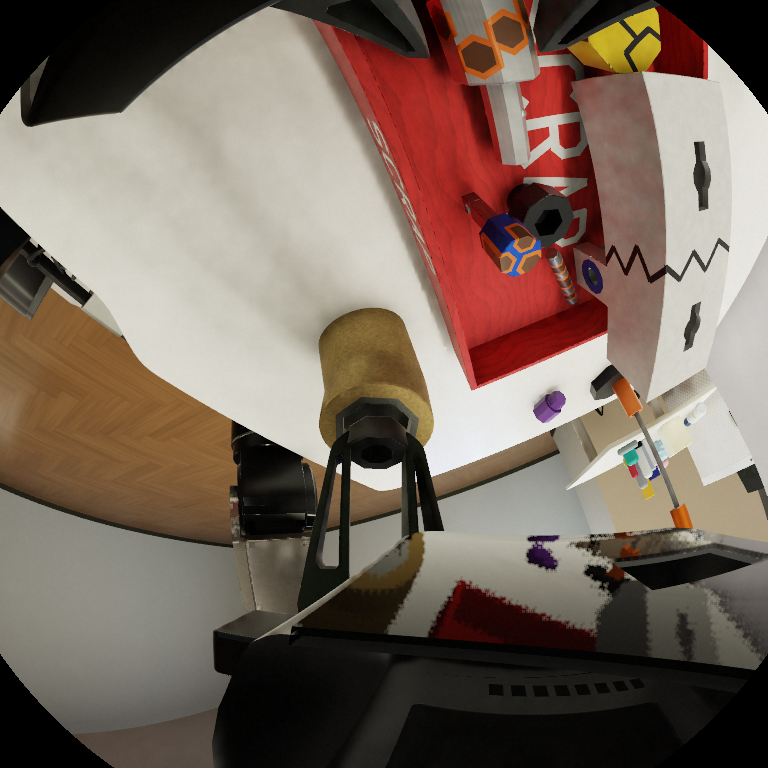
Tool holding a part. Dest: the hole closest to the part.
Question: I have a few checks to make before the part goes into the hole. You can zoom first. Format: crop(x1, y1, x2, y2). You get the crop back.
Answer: crop(310, 380, 440, 510)
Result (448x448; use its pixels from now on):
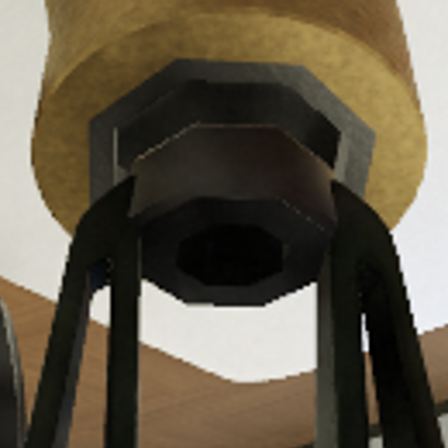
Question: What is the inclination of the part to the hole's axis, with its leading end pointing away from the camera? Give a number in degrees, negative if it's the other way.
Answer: -7
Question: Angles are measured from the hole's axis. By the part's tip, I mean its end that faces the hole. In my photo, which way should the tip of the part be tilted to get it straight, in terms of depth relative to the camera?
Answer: Away from the camera
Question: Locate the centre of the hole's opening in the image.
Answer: [229, 171]
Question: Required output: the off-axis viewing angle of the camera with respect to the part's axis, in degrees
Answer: 52
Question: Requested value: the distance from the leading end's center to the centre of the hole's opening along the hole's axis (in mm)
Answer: 4.4
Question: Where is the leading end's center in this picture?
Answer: [230, 184]
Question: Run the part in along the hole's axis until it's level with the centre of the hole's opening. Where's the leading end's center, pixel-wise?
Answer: [229, 159]
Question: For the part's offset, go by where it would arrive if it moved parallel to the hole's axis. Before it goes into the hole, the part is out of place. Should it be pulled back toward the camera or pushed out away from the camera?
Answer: Pushed out
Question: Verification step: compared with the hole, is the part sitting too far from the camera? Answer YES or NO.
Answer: NO
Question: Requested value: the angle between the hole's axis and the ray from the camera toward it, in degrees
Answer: 44
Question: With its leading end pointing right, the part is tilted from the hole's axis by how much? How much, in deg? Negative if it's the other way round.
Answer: 0
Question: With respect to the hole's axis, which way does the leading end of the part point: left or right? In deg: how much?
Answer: 0°
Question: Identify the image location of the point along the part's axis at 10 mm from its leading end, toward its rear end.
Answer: [231, 250]
